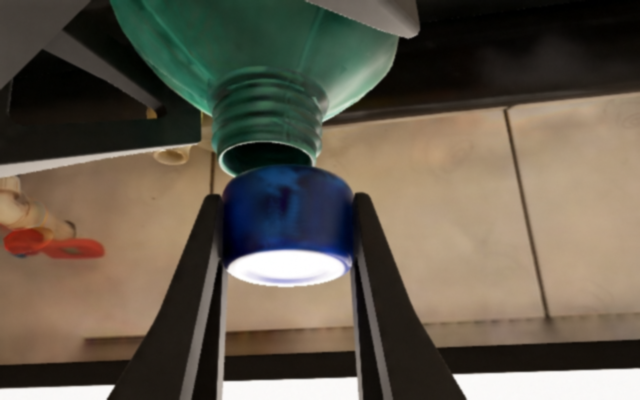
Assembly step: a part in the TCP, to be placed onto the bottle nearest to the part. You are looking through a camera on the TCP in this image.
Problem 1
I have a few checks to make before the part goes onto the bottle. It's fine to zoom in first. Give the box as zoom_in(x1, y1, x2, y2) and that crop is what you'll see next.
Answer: zoom_in(180, 50, 440, 310)
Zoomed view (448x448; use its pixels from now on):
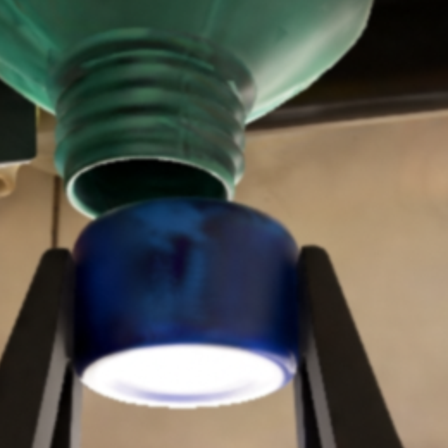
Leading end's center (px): [187, 253]
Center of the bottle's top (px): [150, 196]
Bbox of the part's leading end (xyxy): [73, 195, 298, 297]
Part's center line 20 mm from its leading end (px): [186, 377]
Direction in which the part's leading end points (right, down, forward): [-0.03, -0.90, 0.44]
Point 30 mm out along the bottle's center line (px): [145, 381]
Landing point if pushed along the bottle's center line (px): [187, 195]
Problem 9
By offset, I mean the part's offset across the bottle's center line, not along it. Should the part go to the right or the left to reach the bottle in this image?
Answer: The left
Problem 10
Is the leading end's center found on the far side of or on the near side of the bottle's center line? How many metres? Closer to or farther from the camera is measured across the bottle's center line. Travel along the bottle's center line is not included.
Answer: Near side, 0.001 m
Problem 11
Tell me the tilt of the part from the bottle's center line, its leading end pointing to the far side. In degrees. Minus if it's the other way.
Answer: 5
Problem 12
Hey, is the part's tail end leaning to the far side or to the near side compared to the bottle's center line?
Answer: Near side
